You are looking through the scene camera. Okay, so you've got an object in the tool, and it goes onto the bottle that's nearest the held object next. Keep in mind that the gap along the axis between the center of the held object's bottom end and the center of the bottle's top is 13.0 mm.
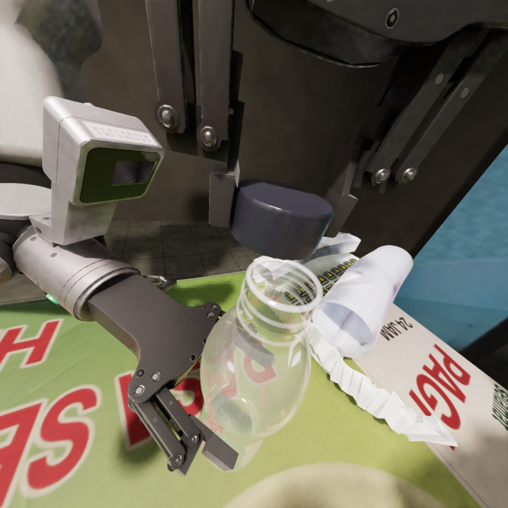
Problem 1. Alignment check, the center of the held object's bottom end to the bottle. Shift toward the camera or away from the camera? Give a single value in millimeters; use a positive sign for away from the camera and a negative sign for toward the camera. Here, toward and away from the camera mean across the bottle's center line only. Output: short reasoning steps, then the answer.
Bottom at [273, 232], bottle at [285, 277]
Gap along the axis ≈ 13.0 mm
Pushed straight on, it lands at [266, 256]
Its miss has a component of 14.9 px away from the camera
Scale that way ≈ 1.21 px/mm
Offset = 14.9 / 1.21 = 12.3 mm
Answer: -12.3
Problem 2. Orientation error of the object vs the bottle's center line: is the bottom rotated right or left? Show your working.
Bottom at [273, 232]
10 mm back along its center line: [279, 212]
If it were straight, that would be at [279, 211]
The difference has a component of 0.7 px right
At about 2.36 px/mm, that's 0.7 / 2.36 = 0.3 mm
Its tail end leans asin(0.3 / 10) = 2° that way, so its bottom points left
Answer: Left
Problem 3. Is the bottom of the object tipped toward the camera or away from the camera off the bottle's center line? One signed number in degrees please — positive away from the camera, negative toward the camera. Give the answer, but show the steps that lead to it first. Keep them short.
If it were straight, the object would be seen about 66° from end-on
It's seen about 64° from end-on
Its tail end leans 66 - 64 = 2° toward the camera, so its bottom points away from the camera
Answer: 2
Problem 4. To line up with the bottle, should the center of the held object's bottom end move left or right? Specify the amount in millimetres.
Right, 10.9 mm
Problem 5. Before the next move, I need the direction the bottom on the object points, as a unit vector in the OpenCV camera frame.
[-0.21, 0.80, 0.57]
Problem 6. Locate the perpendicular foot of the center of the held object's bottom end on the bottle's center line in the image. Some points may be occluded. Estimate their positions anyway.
[294, 252]
